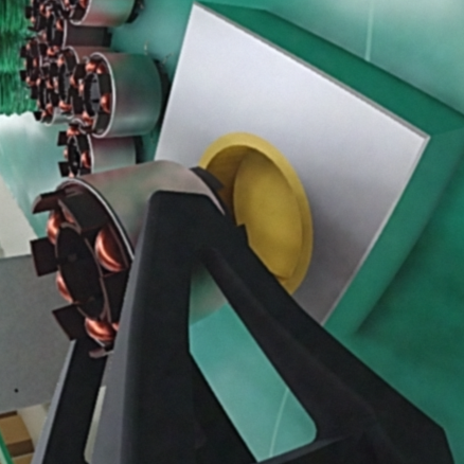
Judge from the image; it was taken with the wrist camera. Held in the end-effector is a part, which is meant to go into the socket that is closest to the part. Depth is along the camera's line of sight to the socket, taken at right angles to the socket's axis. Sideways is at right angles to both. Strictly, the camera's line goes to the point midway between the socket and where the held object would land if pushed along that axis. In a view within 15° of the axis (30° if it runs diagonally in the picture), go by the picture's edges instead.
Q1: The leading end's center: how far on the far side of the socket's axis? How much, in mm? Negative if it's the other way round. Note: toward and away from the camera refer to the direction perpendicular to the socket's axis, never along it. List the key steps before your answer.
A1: Leading end at (194, 233), socket at (243, 220)
Gap along the axis ≈ 21.1 mm
Pushed straight in, it lands at (250, 219)
Its miss has a component of 6.5 px toward the camera
Scale that way ≈ 2.06 px/mm
Offset = 6.5 / 2.06 = 3.2 mm
So: -3.2
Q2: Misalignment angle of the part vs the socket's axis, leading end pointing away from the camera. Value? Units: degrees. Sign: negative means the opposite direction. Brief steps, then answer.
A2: If it were straight, the part would be seen about 57° from end-on
It's seen about 52° from end-on
Its back end leans 57 - 52 = 5° toward the camera, so its leading end points away from the camera
So: 5
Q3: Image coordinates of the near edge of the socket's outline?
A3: (297, 205)
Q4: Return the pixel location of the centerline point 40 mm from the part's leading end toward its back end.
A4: (67, 276)
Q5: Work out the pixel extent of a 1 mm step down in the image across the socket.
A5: 3.1
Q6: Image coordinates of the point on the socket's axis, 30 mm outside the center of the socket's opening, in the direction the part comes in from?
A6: (162, 240)
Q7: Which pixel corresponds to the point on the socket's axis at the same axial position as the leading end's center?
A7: (188, 234)
